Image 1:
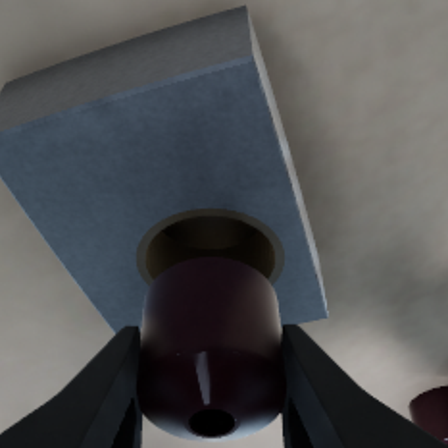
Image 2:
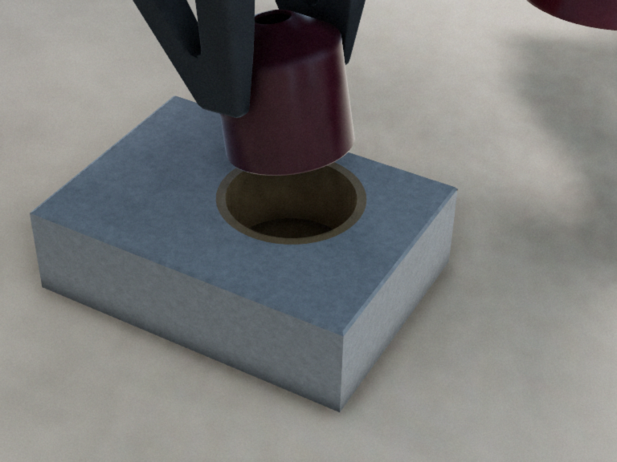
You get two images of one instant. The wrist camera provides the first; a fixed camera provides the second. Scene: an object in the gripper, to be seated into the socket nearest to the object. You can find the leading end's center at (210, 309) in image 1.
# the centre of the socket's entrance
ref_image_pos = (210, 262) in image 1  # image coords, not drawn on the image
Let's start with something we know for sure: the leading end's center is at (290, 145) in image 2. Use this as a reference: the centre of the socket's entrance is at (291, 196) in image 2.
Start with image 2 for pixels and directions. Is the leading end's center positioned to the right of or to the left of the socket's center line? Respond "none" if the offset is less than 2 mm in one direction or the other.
none
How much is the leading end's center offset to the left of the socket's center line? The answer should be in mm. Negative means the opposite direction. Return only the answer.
0.3
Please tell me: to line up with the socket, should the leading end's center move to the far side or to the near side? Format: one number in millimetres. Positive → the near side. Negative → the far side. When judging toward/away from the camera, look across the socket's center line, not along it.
0.5
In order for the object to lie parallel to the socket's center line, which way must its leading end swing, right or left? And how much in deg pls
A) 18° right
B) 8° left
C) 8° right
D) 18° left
B
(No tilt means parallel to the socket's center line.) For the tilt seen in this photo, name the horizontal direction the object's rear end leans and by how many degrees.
Left, 8°
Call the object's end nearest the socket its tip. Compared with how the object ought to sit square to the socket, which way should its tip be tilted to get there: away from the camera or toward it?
Away from the camera
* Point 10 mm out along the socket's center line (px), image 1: (210, 295)
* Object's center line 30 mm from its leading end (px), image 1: (211, 415)
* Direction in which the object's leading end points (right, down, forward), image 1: [-0.02, -0.53, 0.85]
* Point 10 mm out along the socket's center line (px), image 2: (291, 163)
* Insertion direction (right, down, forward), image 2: [-0.02, 0.78, 0.63]
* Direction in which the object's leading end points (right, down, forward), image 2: [0.12, 0.86, 0.50]
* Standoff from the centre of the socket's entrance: 14.6 mm
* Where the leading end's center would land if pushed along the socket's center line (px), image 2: (289, 195)
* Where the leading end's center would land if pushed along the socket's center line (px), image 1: (210, 261)
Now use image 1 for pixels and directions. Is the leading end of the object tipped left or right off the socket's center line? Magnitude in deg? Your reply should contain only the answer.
0°
